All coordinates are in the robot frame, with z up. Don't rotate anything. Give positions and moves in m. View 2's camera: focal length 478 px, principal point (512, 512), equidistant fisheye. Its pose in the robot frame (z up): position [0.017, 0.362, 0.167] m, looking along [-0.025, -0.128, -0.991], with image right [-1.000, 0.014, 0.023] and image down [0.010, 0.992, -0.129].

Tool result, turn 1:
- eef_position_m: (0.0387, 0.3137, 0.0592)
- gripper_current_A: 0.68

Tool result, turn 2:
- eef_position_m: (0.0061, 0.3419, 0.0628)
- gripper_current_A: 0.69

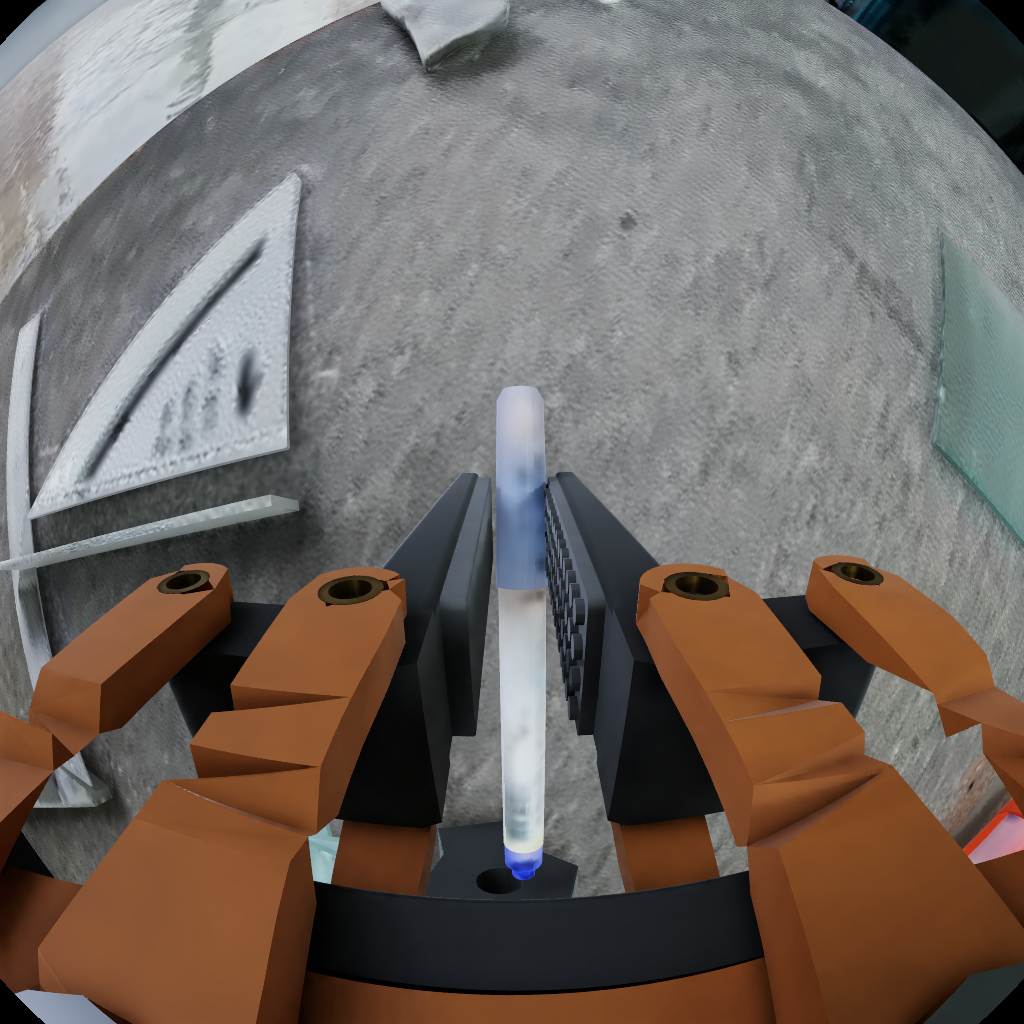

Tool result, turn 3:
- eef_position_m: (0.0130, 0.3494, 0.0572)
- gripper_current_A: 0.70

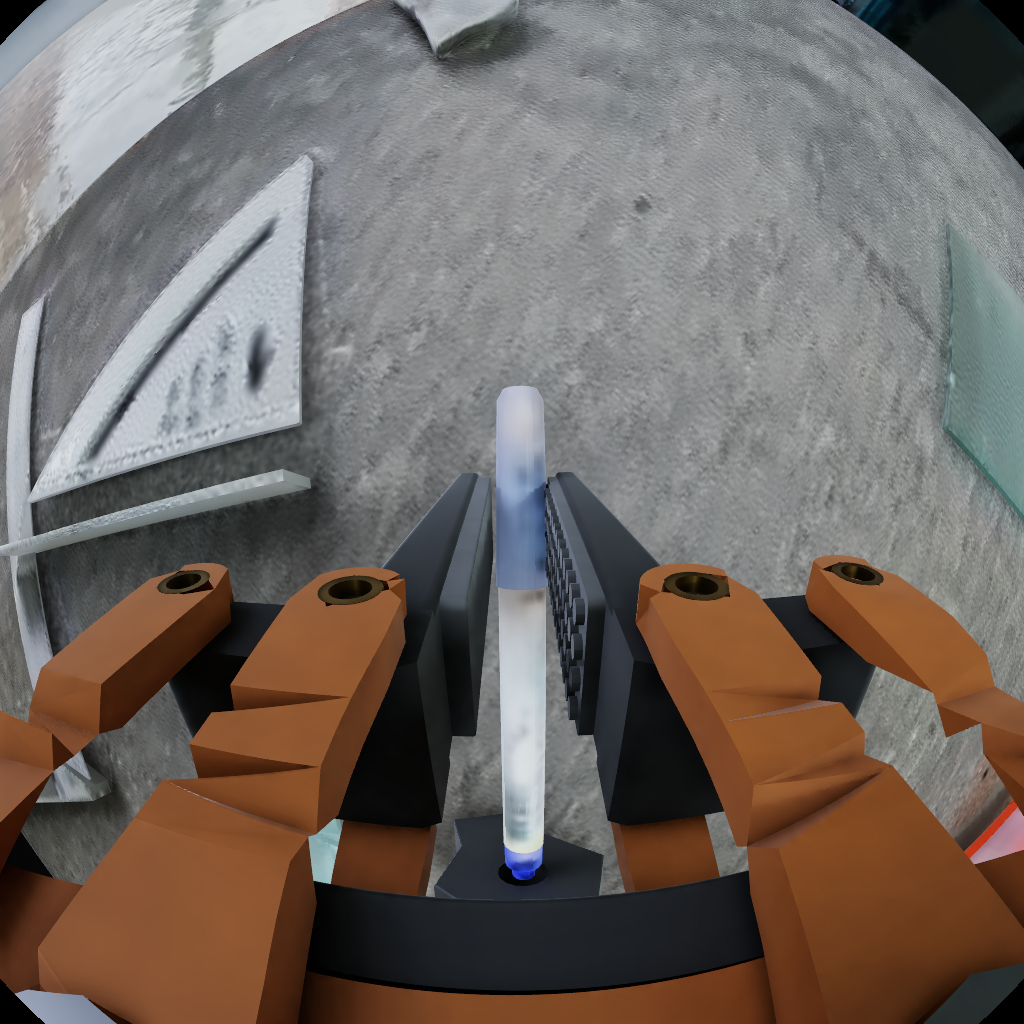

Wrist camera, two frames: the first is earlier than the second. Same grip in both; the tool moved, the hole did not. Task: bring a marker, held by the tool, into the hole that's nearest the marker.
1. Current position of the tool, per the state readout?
(0.0130, 0.3494, 0.0572)
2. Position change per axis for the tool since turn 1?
(-0.0257, 0.0357, -0.0020)
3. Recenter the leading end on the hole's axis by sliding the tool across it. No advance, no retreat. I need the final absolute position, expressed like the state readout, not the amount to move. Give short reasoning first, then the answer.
Now at (0.0130, 0.3494, 0.0572)
Move by (0.0001, 0.0000, -0.0025)
x: 0.0130 + 0.0001 = 0.0131
y: 0.3494 + 0.0000 = 0.3494
z: 0.0572 - 0.0025 = 0.0547
Final answer: (0.0131, 0.3494, 0.0547)
